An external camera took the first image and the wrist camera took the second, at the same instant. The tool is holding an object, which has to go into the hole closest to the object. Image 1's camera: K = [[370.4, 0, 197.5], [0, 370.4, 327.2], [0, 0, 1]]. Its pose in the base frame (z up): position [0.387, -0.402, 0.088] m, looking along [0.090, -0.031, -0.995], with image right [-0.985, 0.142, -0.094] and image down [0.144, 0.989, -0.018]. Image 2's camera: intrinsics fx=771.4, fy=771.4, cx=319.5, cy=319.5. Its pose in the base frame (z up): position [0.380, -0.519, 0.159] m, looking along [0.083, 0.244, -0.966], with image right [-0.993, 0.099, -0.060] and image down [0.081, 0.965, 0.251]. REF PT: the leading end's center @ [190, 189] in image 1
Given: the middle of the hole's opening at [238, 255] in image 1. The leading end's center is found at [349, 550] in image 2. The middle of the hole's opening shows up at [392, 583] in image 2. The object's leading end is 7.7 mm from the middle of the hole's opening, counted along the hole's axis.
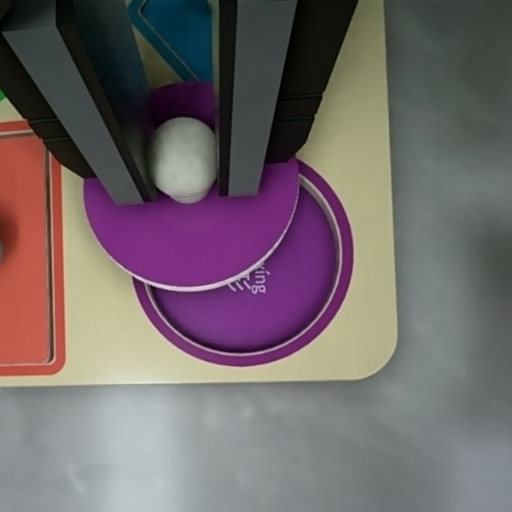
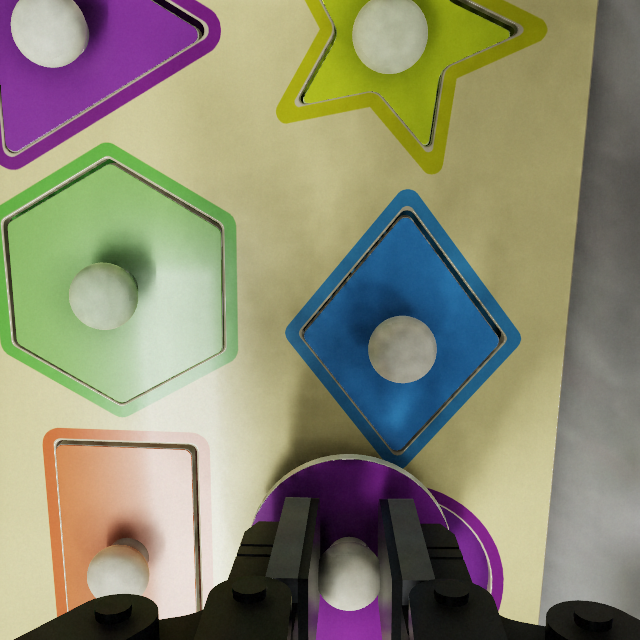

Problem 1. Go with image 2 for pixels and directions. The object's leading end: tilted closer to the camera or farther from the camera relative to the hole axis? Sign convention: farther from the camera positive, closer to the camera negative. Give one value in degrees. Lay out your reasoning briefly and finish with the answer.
Leading end at [349, 550]
10 mm back along its center line: [349, 573]
If it were straight, that would be at [348, 578]
The difference has a component of 4.3 px closer to the camera
At about 4.5 px/mm, that's 4.3 / 4.5 = 1.0 mm
Its tail end leans asin(1.0 / 10) = 6° that way, so its leading end points farther from the camera
Answer: 6
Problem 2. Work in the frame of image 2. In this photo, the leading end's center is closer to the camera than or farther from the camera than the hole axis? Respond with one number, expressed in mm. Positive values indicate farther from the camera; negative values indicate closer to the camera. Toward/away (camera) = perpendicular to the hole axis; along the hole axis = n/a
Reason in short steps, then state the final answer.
Image 2: leading end at [349, 550], hole at [392, 583]
Image 1: leading end at [190, 189], hole at [238, 255]
Let g be the gap along the axis, d the offset away from image 2's camera, and s the offset to the right in image 2
s ≈ -9.1 mm
In image 2 it looks -6.7 mm out along the axis: 0.55 g + 0.83 d + 0.04 s = -6.7
In image 1 it looks 12.6 mm out along the axis: 0.21 g - 0.97 d + 0.14 s = 12.6
Solving: g = 7.6 mm, d = -12.7 mm
Answer: -12.7
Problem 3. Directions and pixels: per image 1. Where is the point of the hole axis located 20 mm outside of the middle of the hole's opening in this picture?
[240, 229]
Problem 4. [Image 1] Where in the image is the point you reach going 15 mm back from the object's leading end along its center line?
[180, 144]
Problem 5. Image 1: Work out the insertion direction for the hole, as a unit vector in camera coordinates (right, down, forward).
[0.09, 0.02, 1.00]
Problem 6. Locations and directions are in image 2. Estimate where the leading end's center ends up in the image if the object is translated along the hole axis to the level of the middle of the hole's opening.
[350, 531]
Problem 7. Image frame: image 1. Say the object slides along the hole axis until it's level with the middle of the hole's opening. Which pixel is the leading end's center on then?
[194, 202]
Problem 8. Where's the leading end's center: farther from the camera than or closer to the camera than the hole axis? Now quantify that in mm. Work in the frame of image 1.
Farther, 13.4 mm
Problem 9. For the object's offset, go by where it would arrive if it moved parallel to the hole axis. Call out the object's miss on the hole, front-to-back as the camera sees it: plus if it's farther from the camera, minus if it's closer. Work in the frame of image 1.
+13.4 mm
